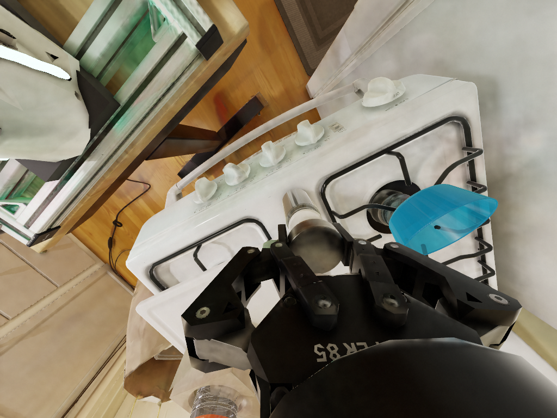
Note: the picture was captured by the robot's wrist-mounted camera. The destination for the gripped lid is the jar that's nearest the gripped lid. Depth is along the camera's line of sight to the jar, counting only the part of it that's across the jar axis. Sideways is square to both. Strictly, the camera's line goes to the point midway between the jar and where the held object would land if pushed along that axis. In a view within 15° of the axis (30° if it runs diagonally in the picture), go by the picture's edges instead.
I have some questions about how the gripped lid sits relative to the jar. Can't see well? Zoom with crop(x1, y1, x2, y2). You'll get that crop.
crop(250, 150, 370, 270)
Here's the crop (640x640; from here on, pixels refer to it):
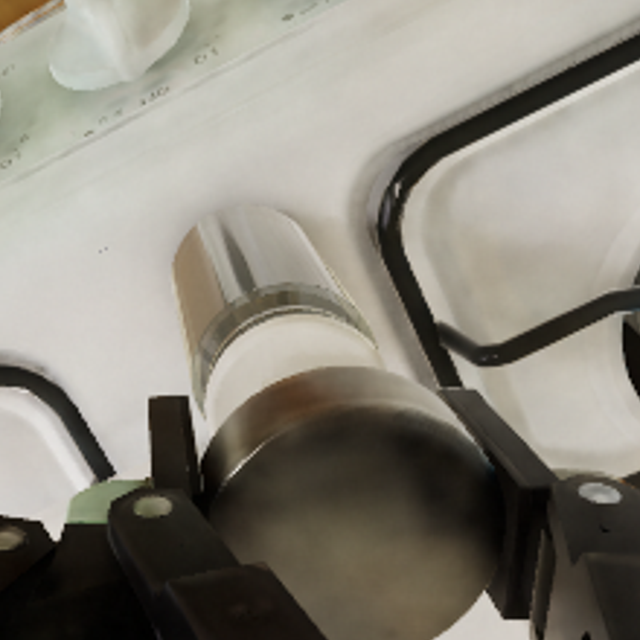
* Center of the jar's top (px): (302, 412)
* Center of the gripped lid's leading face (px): (333, 493)
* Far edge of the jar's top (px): (333, 488)
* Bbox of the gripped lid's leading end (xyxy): [193, 364, 473, 609]
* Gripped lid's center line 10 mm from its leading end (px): (348, 529)
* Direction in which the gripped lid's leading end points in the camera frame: [-0.05, -0.35, 0.94]
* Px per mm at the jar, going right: 4.9
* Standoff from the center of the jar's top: 50.2 mm
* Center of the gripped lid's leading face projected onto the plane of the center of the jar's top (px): (280, 364)
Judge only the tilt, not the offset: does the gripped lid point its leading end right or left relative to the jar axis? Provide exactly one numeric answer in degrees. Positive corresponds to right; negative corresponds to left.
0
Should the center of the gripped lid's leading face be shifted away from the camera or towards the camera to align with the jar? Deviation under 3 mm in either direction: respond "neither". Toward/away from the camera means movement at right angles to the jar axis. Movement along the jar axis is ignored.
Away
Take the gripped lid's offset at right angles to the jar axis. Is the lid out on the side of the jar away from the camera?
No
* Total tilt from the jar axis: 0 degrees
